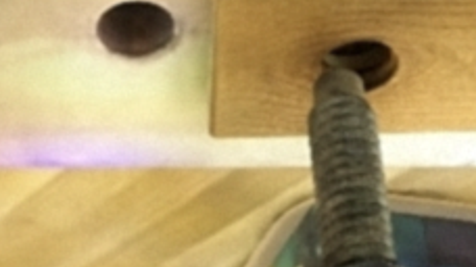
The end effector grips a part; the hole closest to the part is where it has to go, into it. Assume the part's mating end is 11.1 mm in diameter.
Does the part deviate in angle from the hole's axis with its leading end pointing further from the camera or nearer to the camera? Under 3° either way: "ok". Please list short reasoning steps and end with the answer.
If it were straight, the part would be seen about 51° from end-on
It's seen about 50° from end-on
Its tail end leans 51 - 50 = 1° nearer to the camera, so its leading end points further from the camera
Answer: ok
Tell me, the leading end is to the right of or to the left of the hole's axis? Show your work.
Leading end at (336, 83), hole at (358, 68)
Gap along the axis ≈ 4.4 mm
Pushed straight in, it lands at (334, 63)
Its miss has a component of 22.8 px to the left
Scale that way ≈ 5.93 px/mm
Offset = 22.8 / 5.93 = 3.8 mm
Answer: left
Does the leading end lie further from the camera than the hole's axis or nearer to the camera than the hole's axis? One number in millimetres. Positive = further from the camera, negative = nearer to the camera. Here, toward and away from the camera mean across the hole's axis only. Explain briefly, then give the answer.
Leading end at (336, 83), hole at (358, 68)
Gap along the axis ≈ 4.4 mm
Pushed straight in, it lands at (334, 63)
Its miss has a component of 8.8 px nearer to the camera
Scale that way ≈ 3.71 px/mm
Offset = 8.8 / 3.71 = 2.4 mm
Answer: -2.4
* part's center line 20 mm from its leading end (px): (348, 177)
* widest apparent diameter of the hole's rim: 81 px
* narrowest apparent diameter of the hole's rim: 50 px
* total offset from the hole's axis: 4.5 mm
